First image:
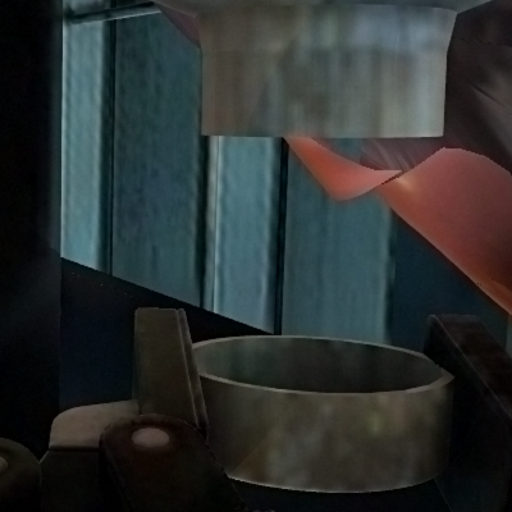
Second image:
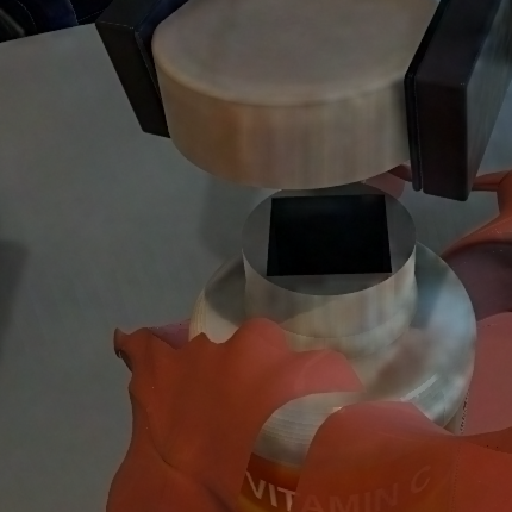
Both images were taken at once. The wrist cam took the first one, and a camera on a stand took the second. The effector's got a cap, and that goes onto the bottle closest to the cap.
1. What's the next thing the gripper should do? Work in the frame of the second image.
Shift the cap 2.5 mm right and 9.3 mm away from the camera. Then push it straight on.
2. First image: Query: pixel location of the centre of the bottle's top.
(320, 134)
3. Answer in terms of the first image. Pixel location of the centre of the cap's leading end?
(311, 362)
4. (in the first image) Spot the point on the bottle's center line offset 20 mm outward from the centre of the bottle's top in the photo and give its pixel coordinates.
(315, 286)
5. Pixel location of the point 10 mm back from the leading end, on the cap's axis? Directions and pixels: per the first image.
(308, 429)
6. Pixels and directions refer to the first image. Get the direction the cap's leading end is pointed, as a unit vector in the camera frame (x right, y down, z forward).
[0.02, -0.99, -0.14]
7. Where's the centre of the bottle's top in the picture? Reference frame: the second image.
(328, 232)
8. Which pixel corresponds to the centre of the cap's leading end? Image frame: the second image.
(306, 105)
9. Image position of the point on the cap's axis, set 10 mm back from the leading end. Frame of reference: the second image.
(301, 41)
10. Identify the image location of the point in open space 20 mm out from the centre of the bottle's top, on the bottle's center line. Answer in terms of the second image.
(324, 139)
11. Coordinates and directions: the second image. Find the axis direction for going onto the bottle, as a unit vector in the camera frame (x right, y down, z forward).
[0.03, 0.76, 0.64]
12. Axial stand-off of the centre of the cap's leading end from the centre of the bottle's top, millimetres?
32.5 mm
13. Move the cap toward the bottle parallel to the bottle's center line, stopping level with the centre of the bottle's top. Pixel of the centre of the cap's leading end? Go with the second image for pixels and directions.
(315, 270)
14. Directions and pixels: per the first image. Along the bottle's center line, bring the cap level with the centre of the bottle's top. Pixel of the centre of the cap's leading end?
(318, 133)
